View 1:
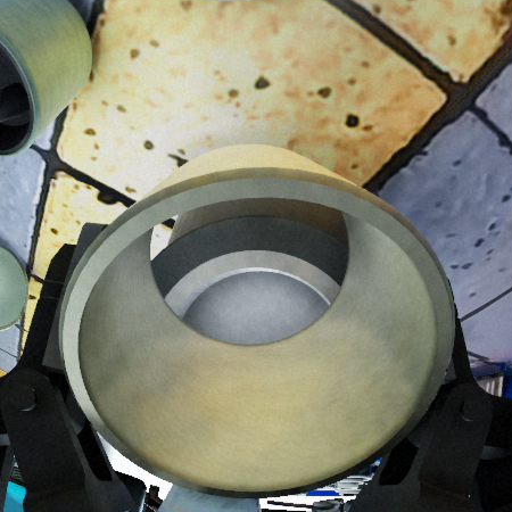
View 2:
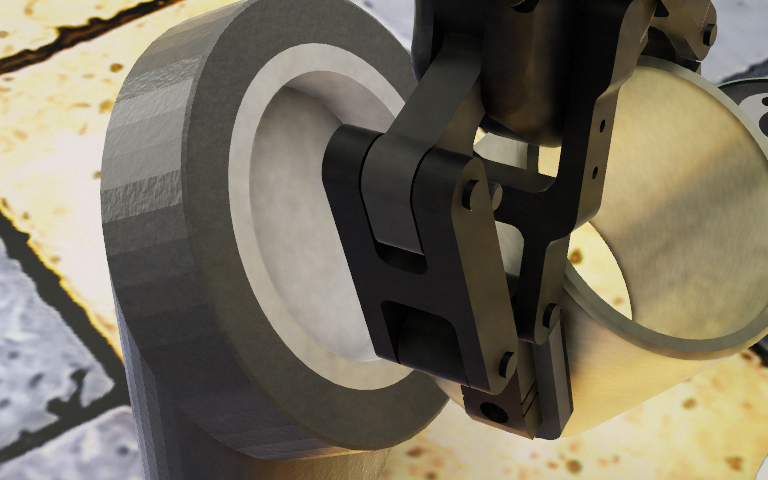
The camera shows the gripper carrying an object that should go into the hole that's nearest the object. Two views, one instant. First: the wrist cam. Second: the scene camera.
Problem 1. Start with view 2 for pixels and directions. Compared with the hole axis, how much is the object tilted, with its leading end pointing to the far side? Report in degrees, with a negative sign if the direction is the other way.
23

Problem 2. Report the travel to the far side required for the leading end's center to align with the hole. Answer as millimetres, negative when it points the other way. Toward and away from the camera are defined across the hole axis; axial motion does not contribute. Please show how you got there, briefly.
Leading end at (522,297), hole at (349,214)
Gap along the axis ≈ 28.7 mm
Pushed straight in, it lands at (424,316)
Its miss has a component of 52.7 px to the far side
Scale that way ≈ 2.45 px/mm
Offset = 52.7 / 2.45 = 21.5 mm
Answer: -21.5

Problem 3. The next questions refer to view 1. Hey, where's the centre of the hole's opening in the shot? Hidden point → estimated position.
(254,360)

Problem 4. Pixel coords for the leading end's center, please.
(250,258)

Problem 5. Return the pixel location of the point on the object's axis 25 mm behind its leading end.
(253,292)

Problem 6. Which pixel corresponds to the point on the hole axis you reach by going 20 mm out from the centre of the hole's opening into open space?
(248,368)

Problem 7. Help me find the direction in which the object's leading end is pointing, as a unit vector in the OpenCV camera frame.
[-0.04, -0.13, 0.99]

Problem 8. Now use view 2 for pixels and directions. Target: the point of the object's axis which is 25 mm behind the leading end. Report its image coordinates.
(577,260)

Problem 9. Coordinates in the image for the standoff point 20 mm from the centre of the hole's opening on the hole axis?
(416,198)

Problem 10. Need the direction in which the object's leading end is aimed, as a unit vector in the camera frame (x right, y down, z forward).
[-0.42, 0.37, 0.83]

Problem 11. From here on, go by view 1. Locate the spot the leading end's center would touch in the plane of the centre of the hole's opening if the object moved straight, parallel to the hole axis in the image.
(258,267)

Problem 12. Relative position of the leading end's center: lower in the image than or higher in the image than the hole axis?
Higher

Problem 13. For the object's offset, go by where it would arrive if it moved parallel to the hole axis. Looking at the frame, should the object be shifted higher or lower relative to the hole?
Lower
